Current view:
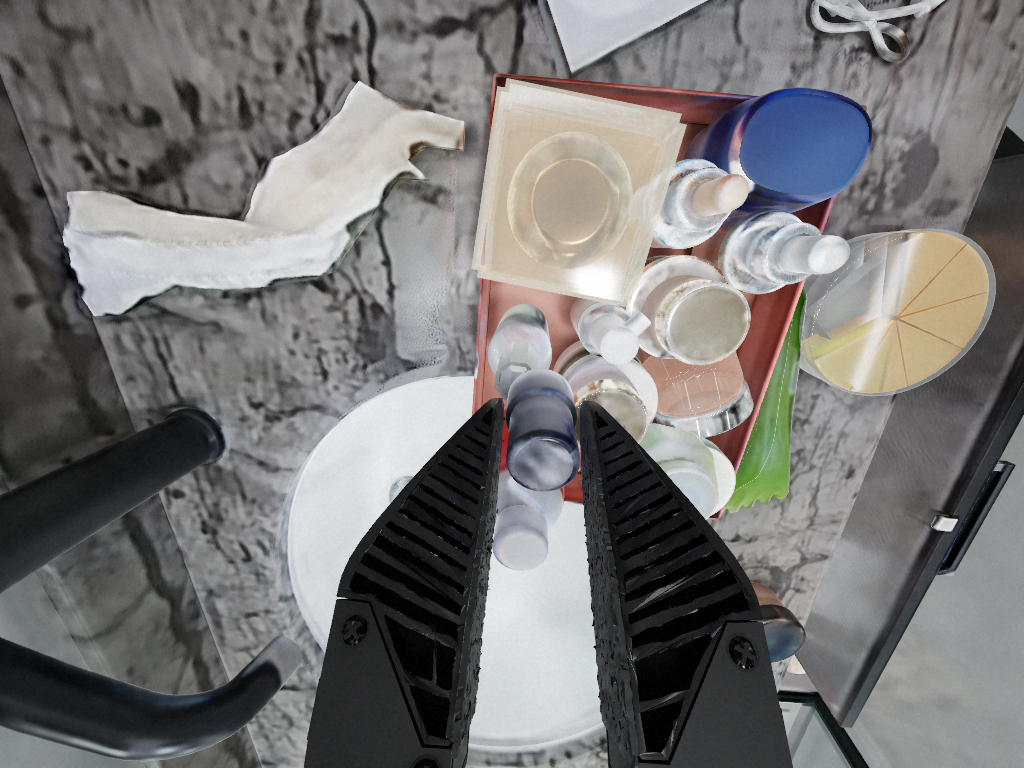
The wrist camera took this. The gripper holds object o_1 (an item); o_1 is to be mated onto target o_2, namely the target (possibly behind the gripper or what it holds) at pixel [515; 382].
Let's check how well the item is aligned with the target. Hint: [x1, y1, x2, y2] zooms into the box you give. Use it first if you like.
[460, 340, 630, 510]
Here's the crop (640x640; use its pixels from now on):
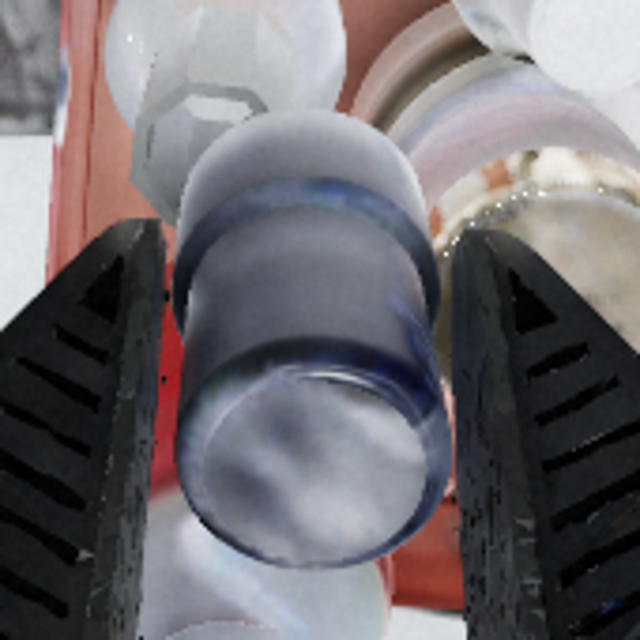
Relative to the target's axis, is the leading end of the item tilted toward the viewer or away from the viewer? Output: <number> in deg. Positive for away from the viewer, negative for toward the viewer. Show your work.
If it were straight, the item would be seen about 22° from end-on
It's seen about 27° from end-on
Its tail end leans 27 - 22 = 5° away from the viewer, so its leading end points toward the viewer
=> -5
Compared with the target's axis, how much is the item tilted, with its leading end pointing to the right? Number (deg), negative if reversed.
-1
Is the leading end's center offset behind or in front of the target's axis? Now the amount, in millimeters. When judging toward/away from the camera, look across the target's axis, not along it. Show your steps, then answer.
Leading end at (301, 220), target at (209, 159)
Gap along the axis ≈ 15.3 mm
Pushed straight on, it lands at (299, 160)
Its miss has a component of 4.5 px toward the viewer
Scale that way ≈ 9.73 px/mm
Offset = 4.5 / 9.73 = 0.5 mm
=> 0.5 mm in front
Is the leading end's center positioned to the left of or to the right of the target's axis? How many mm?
8.7 mm right
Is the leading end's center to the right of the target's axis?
Yes
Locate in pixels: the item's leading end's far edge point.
(293, 324)
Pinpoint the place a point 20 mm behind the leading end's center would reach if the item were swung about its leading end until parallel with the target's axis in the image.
(304, 324)
